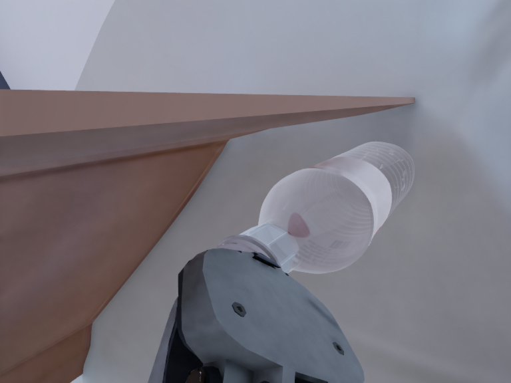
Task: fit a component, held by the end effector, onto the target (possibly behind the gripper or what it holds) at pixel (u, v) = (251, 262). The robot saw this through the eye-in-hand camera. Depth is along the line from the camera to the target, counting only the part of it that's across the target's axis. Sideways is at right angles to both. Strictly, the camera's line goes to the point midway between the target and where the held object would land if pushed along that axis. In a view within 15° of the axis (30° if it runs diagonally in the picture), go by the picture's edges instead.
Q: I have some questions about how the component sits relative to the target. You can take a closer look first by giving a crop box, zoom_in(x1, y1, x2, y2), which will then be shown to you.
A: zoom_in(180, 190, 310, 320)
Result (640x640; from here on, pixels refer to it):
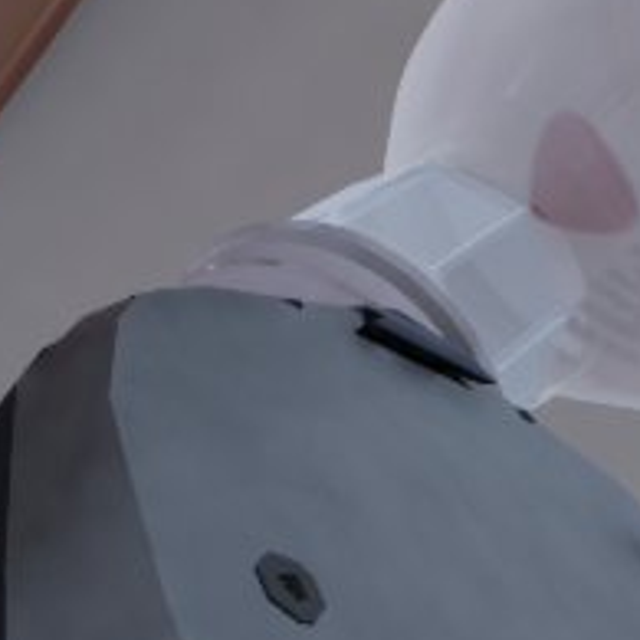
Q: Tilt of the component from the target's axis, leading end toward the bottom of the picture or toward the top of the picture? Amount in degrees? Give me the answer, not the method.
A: 8° up
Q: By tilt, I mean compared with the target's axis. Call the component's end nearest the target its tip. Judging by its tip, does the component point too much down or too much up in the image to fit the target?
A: up
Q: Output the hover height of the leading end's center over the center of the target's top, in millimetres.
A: 3.1
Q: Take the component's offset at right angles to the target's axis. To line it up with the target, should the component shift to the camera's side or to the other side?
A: the camera's side
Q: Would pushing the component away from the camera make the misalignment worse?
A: Yes
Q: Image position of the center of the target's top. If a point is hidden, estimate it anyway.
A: (350, 355)
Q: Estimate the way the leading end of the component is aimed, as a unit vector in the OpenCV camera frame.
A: [0.45, -0.30, 0.84]
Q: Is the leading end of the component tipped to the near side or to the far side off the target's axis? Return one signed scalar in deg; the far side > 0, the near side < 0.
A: 1
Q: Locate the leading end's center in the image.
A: (331, 394)
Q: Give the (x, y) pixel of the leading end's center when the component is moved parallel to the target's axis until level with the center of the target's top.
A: (351, 380)
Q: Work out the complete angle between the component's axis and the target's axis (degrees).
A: 8
